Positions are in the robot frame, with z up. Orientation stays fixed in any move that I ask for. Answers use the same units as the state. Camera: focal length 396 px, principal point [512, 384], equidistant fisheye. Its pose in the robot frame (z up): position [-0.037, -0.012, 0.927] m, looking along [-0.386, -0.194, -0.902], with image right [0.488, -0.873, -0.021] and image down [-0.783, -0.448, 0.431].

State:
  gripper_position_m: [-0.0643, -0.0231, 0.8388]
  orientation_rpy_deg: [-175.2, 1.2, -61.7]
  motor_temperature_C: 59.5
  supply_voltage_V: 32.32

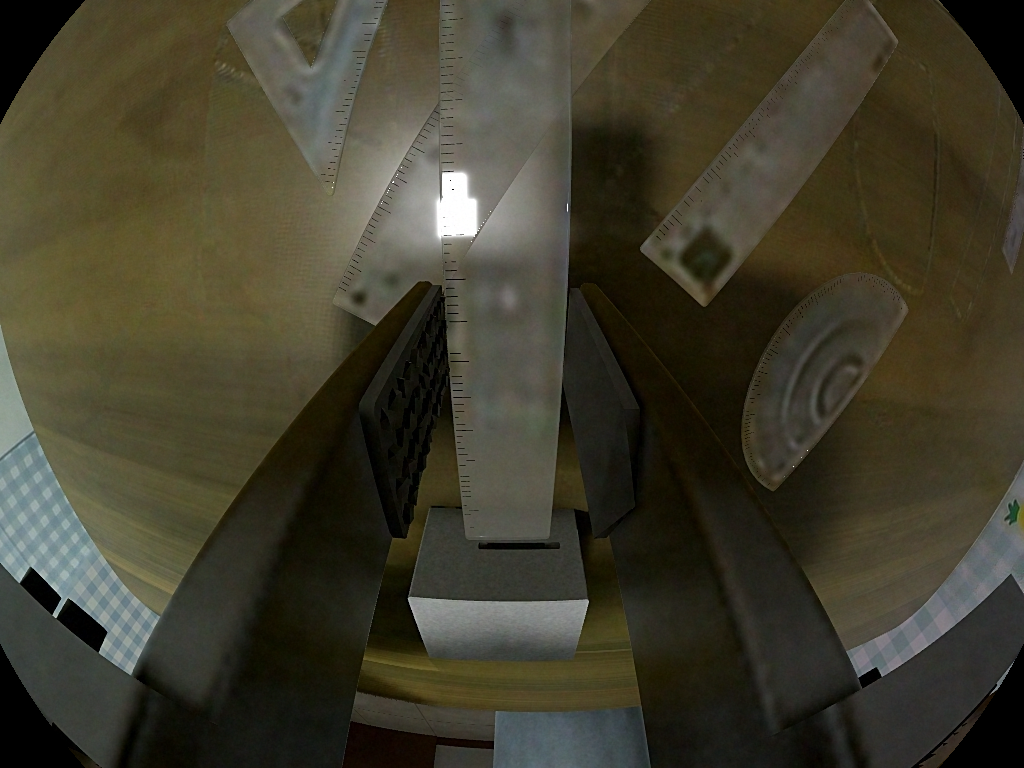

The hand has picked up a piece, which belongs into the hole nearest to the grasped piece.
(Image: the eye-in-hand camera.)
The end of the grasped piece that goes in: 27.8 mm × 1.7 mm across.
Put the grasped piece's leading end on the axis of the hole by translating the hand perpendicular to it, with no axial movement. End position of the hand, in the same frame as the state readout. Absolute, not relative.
[-0.0623, -0.0267, 0.8332]
